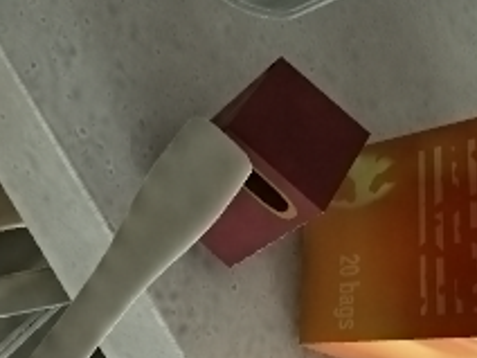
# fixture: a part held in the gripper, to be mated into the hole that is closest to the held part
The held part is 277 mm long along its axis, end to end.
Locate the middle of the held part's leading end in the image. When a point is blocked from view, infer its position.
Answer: (223, 140)
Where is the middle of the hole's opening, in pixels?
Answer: (255, 183)
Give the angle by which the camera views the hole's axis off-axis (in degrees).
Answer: 48
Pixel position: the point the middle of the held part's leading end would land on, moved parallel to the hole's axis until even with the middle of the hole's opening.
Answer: (233, 128)
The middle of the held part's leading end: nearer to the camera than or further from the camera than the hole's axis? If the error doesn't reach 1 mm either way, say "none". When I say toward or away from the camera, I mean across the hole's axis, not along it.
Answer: Nearer
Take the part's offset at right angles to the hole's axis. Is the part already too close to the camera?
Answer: Yes
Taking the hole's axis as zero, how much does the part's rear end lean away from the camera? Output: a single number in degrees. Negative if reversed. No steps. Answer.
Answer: -6
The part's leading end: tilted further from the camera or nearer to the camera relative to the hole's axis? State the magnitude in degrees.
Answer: 6° further
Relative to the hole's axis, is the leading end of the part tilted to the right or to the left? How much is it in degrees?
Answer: 1° left
